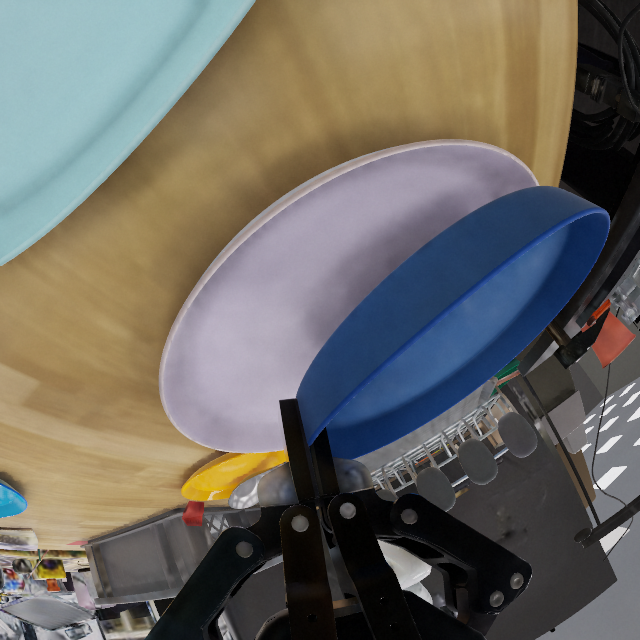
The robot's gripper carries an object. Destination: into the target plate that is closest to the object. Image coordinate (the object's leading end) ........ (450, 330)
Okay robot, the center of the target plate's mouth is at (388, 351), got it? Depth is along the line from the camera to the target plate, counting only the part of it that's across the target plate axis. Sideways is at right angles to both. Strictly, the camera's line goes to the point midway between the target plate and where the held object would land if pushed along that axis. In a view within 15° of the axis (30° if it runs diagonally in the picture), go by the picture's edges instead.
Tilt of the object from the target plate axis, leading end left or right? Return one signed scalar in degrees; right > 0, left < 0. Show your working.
Leading end at (450, 330)
20 mm back along its center line: (474, 361)
If it were straight, that would be at (474, 361)
The difference has a component of 0.6 px right
At about 2.03 px/mm, that's 0.6 / 2.03 = 0.3 mm
Its back end leans asin(0.3 / 20) = 1° that way, so its leading end points left
Final answer: -1
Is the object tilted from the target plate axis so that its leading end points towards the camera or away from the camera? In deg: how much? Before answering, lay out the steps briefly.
If it were straight, the object would be seen about 71° from end-on
It's seen about 74° from end-on
Its back end leans 74 - 71 = 3° away from the camera, so its leading end points towards the camera
Final answer: towards, 3°
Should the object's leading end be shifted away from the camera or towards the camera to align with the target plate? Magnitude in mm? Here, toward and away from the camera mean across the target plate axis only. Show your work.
Leading end at (450, 330), target plate at (388, 351)
Gap along the axis ≈ 17.2 mm
Pushed straight in, it lands at (431, 306)
Its miss has a component of 10.0 px towards the camera
Scale that way ≈ 0.72 px/mm
Offset = 10.0 / 0.72 = 13.9 mm
Final answer: away, 13.9 mm
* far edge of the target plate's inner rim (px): (425, 386)
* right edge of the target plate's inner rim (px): (542, 230)
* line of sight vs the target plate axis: 68°
